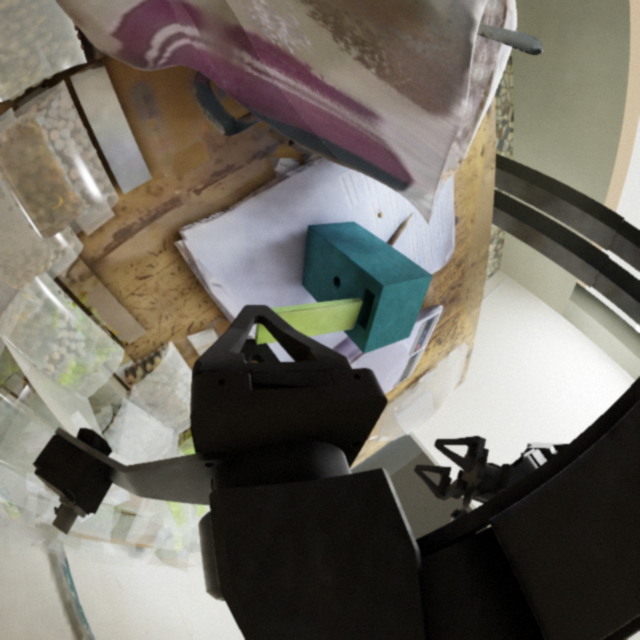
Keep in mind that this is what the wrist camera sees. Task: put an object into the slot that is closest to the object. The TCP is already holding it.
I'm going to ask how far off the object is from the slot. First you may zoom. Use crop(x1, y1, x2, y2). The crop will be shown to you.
crop(240, 260, 450, 470)
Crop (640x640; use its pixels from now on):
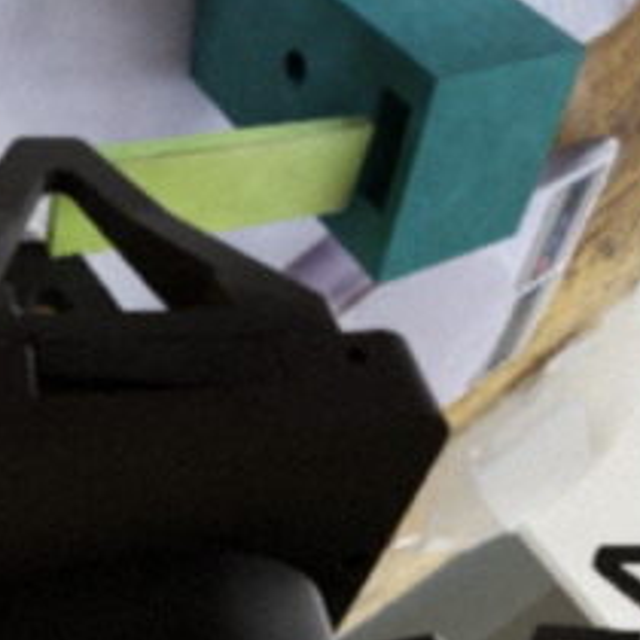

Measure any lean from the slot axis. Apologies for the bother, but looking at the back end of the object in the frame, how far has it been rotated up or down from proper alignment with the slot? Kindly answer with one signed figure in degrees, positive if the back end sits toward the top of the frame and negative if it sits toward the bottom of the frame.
+5°

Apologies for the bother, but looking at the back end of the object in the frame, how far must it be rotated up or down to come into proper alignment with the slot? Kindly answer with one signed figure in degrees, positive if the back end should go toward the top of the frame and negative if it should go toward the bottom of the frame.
-5°

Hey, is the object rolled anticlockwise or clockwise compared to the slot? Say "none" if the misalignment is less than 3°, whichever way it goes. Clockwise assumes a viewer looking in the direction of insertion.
none

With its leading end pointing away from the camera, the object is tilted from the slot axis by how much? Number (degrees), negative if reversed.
1

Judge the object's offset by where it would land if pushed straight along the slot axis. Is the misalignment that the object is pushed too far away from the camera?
Yes

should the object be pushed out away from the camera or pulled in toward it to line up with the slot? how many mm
pulled in toward the camera, 9.5 mm
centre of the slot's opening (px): [383, 151]
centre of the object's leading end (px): [354, 163]
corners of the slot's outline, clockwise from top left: [384, 83], [412, 108], [381, 216], [356, 190]
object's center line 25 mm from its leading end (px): [265, 176]
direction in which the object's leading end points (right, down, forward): [0.87, -0.13, 0.48]
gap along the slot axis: 2.2 mm
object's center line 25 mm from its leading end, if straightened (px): [267, 186]
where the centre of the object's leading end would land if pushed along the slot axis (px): [361, 161]
